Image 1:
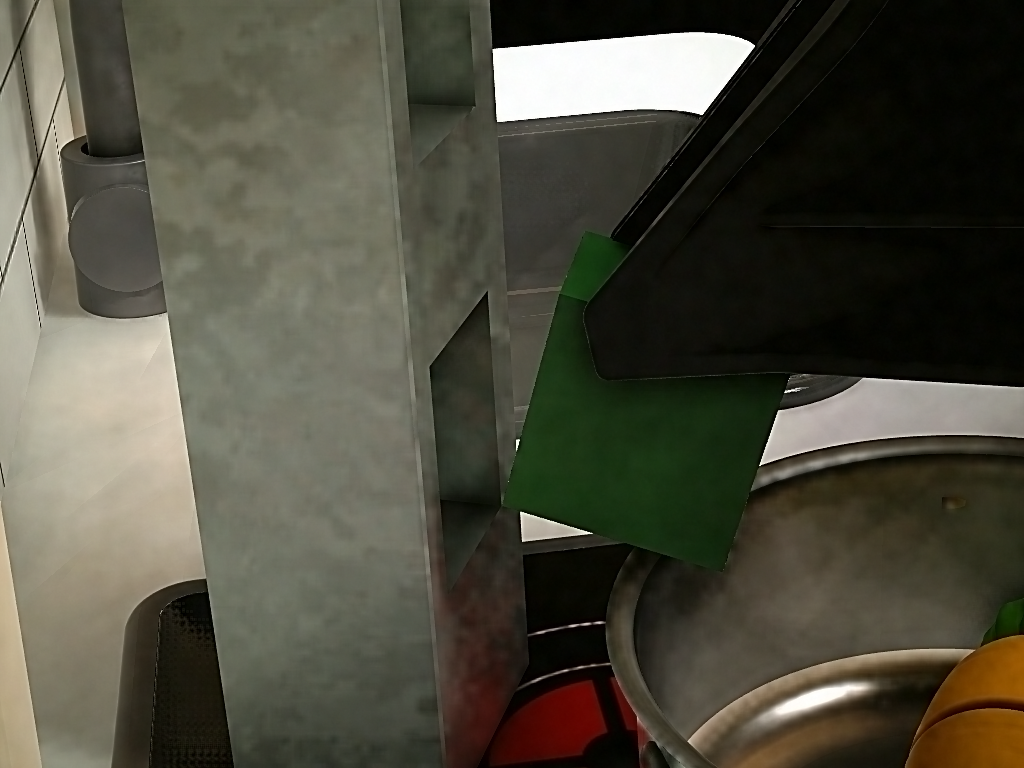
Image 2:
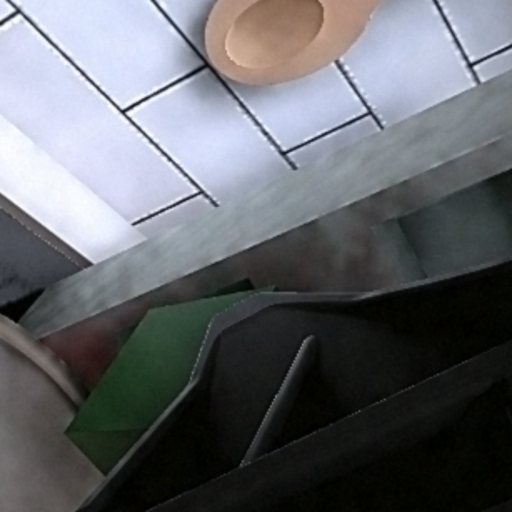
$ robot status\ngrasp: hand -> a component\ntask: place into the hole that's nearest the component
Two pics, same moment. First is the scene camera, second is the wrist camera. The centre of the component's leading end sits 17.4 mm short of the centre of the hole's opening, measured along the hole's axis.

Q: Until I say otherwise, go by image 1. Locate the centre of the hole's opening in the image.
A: x=467, y=441
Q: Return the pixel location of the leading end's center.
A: x=543, y=366
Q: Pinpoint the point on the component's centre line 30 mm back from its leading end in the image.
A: x=722, y=419
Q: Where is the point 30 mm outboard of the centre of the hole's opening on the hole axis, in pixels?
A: x=636, y=457
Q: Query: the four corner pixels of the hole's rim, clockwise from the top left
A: x=487, y=290, x=501, y=505, x=447, y=595, x=429, y=366
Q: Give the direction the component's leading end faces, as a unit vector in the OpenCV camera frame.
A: [-0.96, -0.28, 0.06]
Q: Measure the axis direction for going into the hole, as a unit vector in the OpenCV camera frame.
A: [-0.96, -0.08, 0.28]
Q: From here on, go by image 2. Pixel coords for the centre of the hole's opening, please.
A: x=209, y=353
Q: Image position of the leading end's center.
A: x=239, y=339
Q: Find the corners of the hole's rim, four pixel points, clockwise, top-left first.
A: x=113, y=333, x=248, y=277, x=309, y=373, x=176, y=419
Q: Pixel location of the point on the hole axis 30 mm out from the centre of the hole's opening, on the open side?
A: x=175, y=430
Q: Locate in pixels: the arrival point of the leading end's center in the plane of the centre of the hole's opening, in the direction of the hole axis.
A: x=256, y=299
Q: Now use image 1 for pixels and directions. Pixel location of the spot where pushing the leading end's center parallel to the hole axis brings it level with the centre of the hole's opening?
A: x=442, y=358
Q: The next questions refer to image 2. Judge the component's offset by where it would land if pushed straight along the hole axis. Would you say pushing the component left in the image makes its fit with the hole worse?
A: No
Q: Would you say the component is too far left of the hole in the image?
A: No
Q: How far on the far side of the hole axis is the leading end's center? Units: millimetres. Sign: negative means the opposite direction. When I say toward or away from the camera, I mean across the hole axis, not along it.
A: -21.7
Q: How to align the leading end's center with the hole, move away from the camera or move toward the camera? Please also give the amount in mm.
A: Away, 21.7 mm
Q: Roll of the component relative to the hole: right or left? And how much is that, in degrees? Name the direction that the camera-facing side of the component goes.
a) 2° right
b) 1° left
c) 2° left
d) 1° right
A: a
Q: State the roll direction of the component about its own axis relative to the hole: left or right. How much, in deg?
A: Right, 2°
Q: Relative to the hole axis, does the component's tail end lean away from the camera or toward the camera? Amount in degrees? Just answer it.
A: Away, 17°
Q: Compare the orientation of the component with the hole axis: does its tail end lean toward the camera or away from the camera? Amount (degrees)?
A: Away, 17°
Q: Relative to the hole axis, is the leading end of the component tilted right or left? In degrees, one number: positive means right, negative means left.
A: 6
